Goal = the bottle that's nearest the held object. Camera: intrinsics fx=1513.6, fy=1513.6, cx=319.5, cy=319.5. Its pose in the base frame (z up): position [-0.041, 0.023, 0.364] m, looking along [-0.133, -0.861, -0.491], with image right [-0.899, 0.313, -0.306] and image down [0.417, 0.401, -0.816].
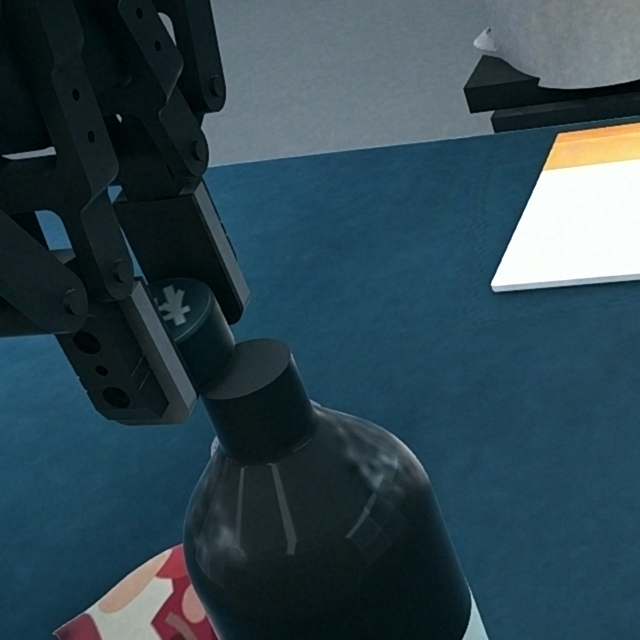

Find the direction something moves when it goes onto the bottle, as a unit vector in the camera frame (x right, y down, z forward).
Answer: [0.31, 0.82, 0.49]
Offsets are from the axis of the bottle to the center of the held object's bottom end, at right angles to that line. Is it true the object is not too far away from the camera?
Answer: No
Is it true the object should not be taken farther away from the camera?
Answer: Yes
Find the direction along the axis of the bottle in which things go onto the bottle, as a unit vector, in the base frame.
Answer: [0.00, 0.00, -1.00]
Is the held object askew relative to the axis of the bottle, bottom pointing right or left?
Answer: Right
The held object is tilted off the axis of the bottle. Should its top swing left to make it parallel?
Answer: No
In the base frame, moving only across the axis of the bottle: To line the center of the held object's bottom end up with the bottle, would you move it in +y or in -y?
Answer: +y
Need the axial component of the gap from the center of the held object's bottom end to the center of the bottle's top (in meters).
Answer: 0.003 m
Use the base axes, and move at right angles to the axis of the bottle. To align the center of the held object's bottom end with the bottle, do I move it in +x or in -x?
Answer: -x
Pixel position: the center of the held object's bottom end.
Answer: (176, 362)
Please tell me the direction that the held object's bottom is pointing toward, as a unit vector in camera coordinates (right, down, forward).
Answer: [0.32, 0.77, 0.56]
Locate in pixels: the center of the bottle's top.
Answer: (242, 368)
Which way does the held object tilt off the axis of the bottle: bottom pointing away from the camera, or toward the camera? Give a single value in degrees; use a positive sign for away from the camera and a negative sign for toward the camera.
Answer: +4
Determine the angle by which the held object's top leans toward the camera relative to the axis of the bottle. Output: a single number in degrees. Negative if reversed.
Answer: +4
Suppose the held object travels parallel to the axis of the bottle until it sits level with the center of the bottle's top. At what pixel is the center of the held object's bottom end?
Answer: (181, 373)
